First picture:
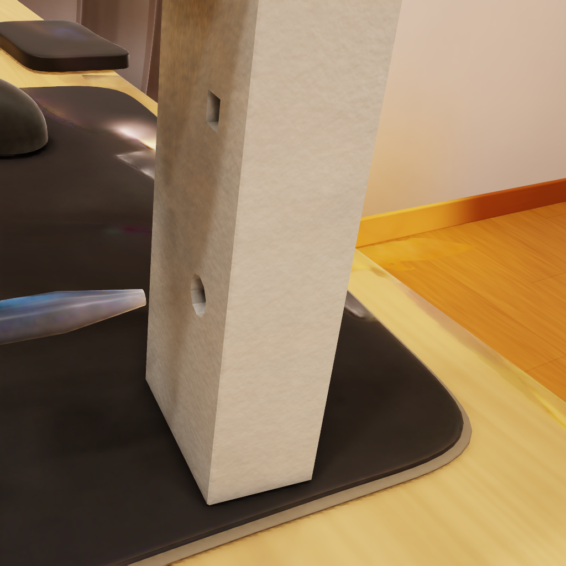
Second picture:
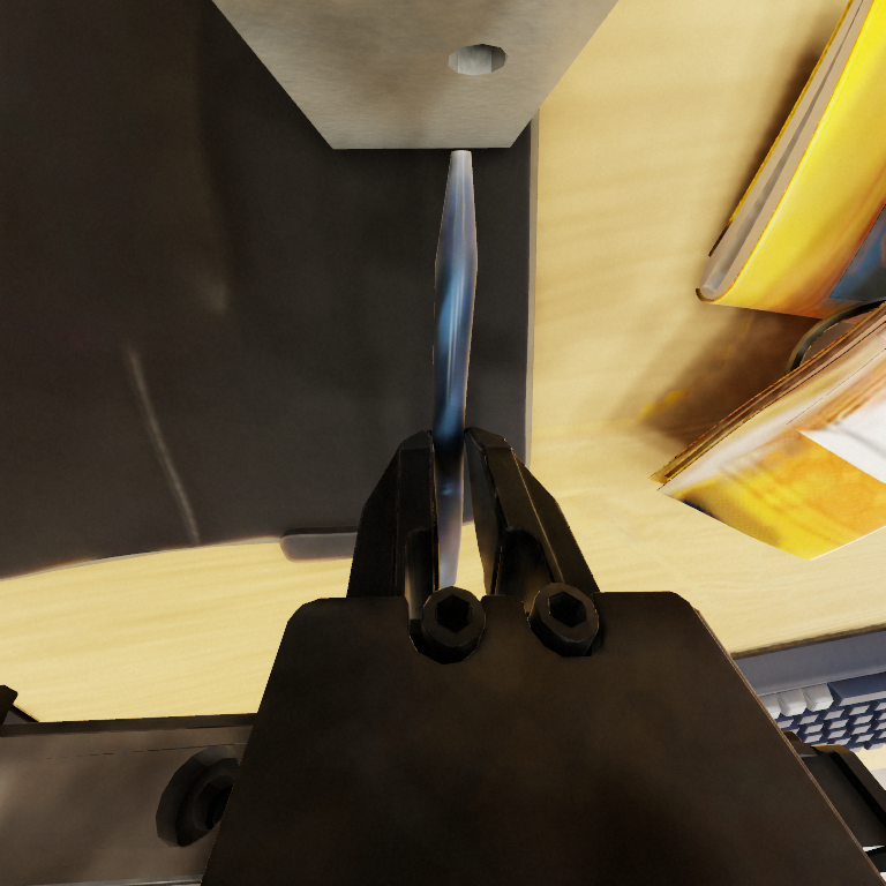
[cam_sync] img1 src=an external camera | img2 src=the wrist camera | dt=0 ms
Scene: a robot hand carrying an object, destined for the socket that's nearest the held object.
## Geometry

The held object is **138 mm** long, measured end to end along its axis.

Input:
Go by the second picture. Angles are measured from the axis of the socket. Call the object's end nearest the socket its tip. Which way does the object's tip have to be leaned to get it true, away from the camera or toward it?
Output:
Away
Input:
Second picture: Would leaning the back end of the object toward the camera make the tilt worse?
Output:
No
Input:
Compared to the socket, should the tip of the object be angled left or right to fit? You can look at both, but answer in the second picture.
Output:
Left.
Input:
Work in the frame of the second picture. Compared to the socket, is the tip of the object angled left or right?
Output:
Right.
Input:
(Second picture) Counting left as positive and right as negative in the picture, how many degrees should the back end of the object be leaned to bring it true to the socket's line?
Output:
-2°
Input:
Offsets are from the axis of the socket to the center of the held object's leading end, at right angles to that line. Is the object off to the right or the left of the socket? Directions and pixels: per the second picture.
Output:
It's off to the left.
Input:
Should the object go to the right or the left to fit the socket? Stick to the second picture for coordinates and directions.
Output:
It should go to the right.
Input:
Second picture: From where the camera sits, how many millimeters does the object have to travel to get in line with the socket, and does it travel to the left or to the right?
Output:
2.9 mm, to the right
